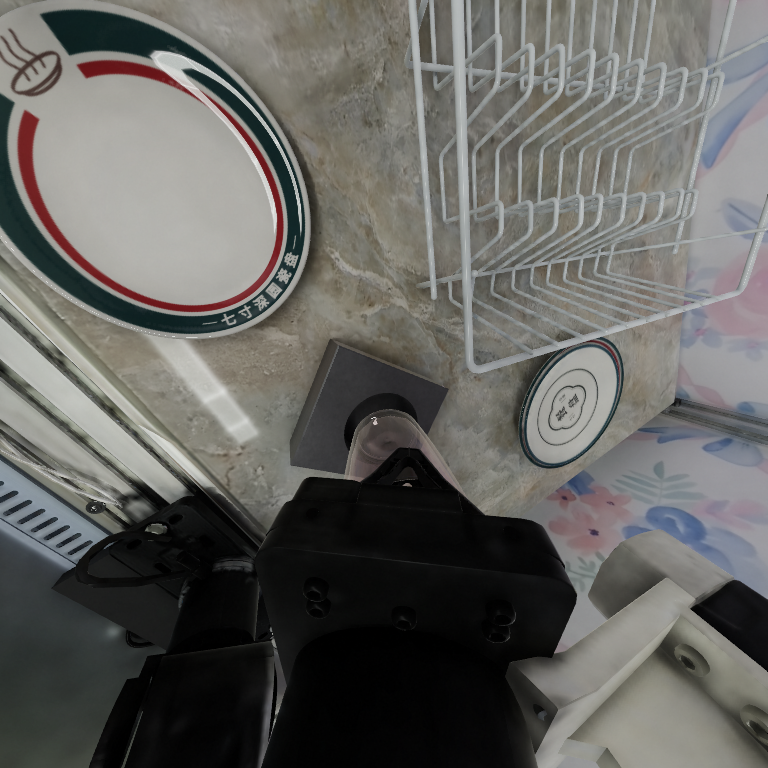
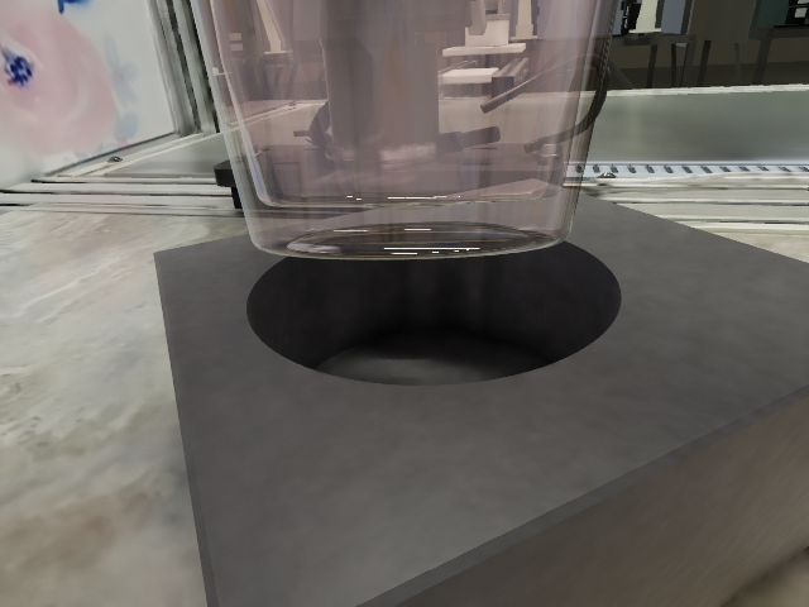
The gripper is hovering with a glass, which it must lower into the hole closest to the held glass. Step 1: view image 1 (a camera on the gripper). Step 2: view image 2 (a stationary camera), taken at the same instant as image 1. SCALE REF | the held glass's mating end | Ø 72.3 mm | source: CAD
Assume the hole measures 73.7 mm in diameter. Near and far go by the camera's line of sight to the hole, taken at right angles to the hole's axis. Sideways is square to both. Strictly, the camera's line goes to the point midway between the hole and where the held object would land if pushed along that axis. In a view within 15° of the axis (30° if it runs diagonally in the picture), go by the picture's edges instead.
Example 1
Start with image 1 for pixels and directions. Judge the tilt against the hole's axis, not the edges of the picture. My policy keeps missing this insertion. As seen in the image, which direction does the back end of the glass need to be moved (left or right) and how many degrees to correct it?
Right, 16 degrees
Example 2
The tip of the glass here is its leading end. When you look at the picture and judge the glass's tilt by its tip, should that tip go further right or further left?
The tip should go further left.
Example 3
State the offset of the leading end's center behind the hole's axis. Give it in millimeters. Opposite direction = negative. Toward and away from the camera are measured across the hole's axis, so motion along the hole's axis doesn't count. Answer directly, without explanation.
3.7
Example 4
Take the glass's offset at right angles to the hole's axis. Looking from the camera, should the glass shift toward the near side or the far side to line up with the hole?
Near side
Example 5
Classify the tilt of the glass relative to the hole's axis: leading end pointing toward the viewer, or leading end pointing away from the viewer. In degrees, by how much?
0°
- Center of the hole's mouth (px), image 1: [382, 429]
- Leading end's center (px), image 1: [386, 436]
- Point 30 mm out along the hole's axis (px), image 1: [394, 445]
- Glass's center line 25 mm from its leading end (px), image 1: [390, 455]
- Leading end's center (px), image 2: [410, 242]
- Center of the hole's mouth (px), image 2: [429, 278]
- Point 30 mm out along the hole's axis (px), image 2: [424, 127]
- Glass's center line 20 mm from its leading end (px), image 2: [407, 139]
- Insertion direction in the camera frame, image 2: [0.06, 0.89, 0.46]
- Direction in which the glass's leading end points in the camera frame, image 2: [0.03, 0.98, 0.20]
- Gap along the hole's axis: 7.6 mm
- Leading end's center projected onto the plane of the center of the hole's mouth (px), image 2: [412, 277]
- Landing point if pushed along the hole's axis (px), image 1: [383, 433]
